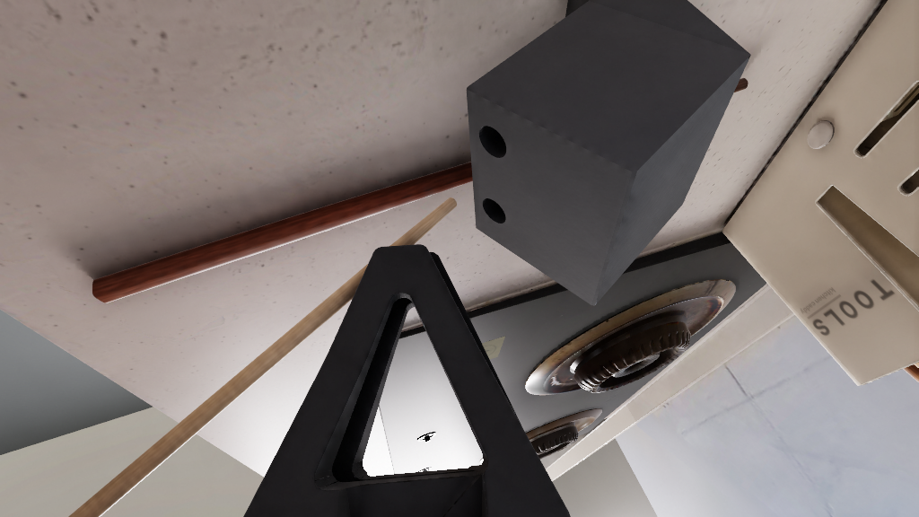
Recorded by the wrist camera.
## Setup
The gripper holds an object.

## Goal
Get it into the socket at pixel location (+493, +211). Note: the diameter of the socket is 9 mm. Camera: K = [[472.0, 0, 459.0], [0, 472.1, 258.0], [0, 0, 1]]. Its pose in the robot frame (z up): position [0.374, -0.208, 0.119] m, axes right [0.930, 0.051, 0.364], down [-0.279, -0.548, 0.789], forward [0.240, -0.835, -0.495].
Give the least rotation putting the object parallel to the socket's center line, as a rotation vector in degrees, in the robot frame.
[-3, 3, -7]

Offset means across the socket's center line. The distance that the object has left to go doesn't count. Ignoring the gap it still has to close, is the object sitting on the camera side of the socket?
No

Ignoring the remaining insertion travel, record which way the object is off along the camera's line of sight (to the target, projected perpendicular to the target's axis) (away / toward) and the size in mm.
Away, 6.2 mm

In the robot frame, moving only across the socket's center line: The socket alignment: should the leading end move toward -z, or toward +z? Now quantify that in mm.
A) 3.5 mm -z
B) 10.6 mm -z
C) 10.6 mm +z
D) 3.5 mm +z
C

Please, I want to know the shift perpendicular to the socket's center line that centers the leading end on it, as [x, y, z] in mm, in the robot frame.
[5.0, 1.2, 10.6]

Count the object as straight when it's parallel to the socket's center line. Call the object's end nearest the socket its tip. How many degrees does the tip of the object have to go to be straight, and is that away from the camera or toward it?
8.3°, away from the camera

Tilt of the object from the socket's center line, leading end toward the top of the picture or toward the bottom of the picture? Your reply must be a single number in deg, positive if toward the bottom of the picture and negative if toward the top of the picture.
-0.3

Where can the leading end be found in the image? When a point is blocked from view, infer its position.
(454, 200)

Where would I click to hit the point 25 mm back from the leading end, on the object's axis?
(391, 254)

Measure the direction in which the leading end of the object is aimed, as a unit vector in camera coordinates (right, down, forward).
[0.72, -0.65, 0.25]

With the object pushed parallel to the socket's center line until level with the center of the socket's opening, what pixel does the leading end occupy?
(464, 192)
